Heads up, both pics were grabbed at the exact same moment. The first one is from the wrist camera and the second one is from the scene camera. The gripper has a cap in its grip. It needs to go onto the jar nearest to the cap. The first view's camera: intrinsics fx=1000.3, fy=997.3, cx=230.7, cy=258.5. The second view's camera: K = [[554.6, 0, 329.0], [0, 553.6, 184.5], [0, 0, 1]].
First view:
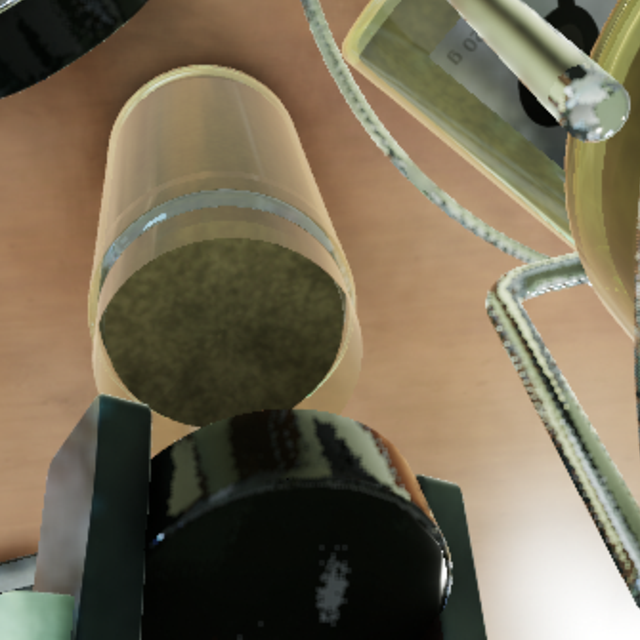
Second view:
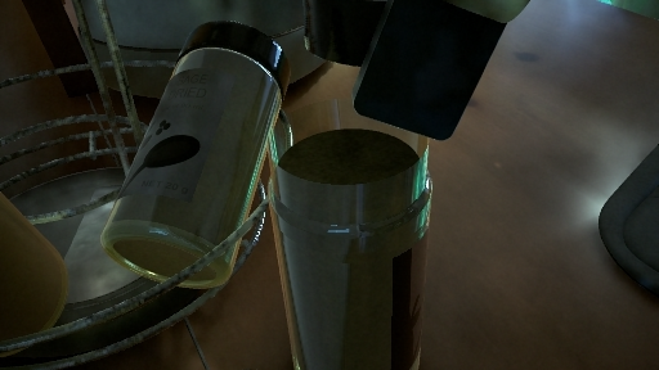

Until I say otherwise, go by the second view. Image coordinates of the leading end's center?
(396, 40)
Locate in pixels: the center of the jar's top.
(348, 166)
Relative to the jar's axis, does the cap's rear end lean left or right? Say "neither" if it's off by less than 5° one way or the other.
neither
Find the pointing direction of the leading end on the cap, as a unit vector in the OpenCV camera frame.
[0.04, 0.87, 0.49]
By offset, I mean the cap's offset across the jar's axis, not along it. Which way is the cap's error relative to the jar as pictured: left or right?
Right
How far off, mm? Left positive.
-12.2 mm
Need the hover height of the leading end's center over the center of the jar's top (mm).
28.9 mm
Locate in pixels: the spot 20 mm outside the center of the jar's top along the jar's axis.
(345, 96)
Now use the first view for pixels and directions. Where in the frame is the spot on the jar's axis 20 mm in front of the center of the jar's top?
(233, 402)
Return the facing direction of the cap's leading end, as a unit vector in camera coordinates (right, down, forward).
[-0.18, -0.49, 0.85]
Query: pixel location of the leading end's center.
(263, 535)
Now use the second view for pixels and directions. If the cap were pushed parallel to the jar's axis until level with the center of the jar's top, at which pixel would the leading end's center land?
(394, 142)
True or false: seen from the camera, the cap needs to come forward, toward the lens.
True
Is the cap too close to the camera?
No.
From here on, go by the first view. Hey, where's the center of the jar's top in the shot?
(224, 330)
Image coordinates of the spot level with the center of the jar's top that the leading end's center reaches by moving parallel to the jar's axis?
(246, 414)
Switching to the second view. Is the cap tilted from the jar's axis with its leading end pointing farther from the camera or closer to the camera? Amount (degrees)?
Closer, 7.5°
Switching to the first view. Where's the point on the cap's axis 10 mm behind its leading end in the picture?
(279, 592)
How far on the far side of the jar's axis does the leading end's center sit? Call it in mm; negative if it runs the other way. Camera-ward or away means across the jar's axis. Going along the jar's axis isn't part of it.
+16.2
